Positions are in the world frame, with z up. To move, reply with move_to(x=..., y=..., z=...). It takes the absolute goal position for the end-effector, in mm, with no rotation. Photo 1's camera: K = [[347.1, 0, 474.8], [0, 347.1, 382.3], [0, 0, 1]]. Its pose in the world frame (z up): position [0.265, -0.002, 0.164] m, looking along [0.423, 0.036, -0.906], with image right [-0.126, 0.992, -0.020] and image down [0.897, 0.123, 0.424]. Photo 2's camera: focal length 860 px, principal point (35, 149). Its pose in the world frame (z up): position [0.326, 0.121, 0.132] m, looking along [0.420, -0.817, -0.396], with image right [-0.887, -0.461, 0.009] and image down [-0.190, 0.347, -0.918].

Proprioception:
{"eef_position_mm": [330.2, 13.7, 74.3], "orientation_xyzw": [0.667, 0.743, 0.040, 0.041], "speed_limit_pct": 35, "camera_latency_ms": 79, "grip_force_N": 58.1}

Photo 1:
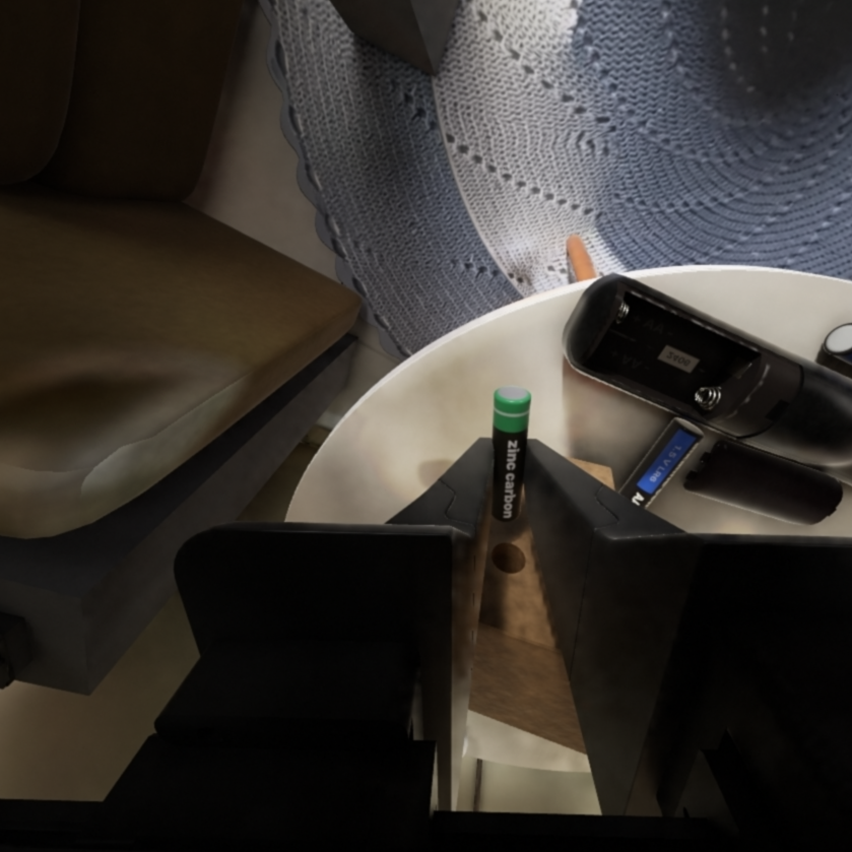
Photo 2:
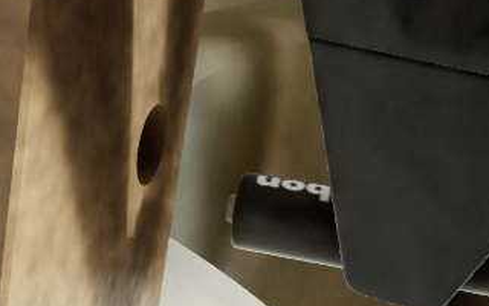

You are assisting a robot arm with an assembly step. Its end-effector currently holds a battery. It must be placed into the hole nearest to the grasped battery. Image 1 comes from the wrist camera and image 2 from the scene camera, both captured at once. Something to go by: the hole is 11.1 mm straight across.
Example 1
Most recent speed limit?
35%
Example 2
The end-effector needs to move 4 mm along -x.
move_to(x=326.2, y=13.7, z=74.3)
